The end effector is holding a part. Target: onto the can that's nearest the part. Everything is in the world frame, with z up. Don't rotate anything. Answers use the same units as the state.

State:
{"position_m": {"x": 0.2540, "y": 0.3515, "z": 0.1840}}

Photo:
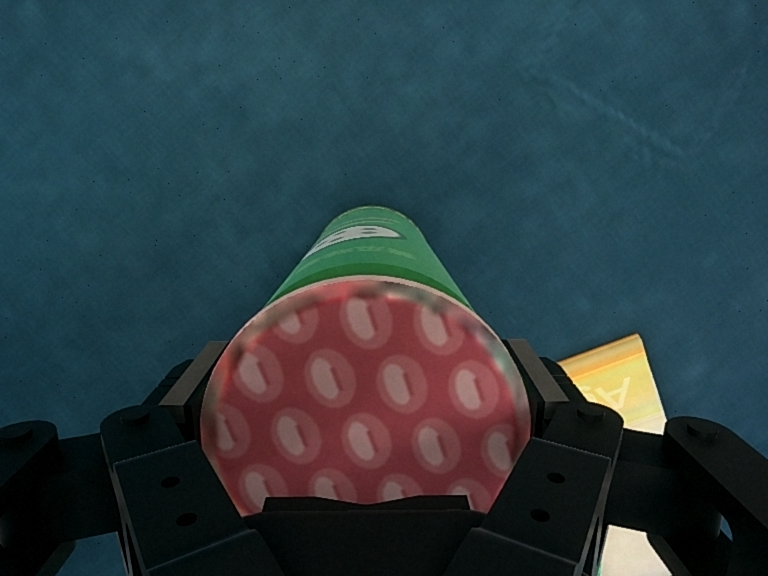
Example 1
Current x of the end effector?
0.2540
